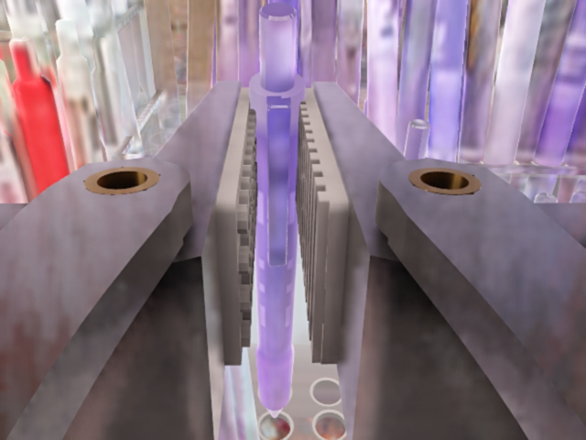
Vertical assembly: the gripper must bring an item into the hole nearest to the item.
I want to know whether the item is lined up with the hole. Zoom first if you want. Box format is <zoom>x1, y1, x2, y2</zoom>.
<zoom>220, 330, 330, 440</zoom>
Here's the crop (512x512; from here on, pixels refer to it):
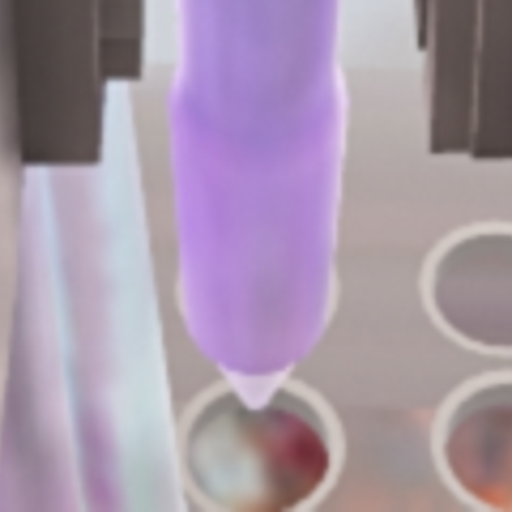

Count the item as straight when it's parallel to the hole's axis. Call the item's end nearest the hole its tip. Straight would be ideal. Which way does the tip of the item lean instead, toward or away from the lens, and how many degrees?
Away from the lens, 11°

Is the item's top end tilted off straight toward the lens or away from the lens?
Toward the lens, 11 degrees.

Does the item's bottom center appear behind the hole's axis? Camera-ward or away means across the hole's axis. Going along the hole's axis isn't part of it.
no

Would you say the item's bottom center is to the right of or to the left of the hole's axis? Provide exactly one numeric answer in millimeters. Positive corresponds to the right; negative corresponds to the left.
-0.2

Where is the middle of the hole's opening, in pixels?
[258, 446]

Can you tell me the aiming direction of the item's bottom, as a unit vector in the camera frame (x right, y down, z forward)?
[-0.03, 0.70, 0.71]

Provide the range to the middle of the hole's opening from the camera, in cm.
20.9 cm

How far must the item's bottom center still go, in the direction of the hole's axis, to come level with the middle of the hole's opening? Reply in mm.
10.2 mm

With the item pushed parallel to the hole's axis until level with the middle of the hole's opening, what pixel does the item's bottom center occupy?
[254, 482]
